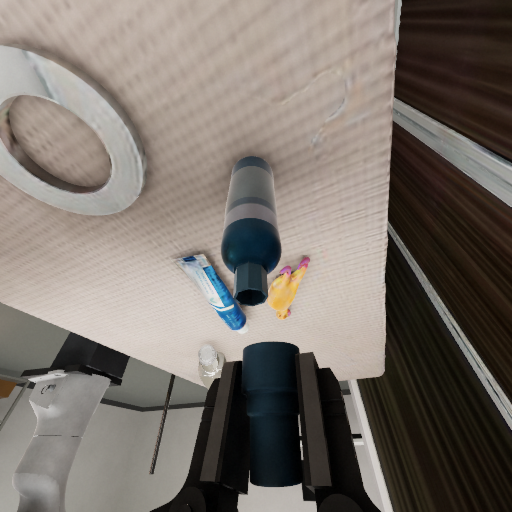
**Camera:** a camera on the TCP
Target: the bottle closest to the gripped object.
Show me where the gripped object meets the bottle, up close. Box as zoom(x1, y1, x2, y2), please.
zoom(100, 200, 380, 480)
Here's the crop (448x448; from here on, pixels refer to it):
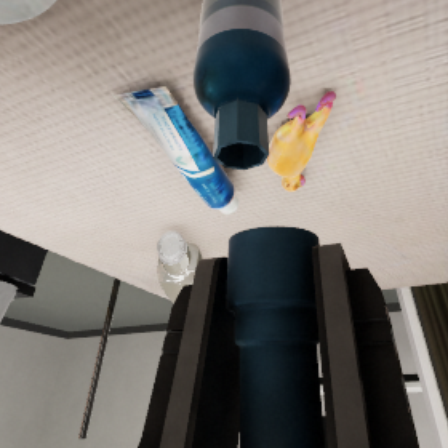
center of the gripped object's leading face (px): (273, 238)
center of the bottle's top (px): (240, 156)
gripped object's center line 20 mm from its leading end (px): (279, 325)
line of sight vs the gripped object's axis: 75°
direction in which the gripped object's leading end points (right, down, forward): [-0.03, -0.79, 0.61]
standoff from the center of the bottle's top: 28.4 mm
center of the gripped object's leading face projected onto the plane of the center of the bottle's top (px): (268, 150)
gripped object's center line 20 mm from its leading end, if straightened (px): (278, 324)
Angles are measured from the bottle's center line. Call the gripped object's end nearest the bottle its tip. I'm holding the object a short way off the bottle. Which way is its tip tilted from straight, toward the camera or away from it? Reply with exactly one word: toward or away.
toward
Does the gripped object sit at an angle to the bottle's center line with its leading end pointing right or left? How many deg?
1° left
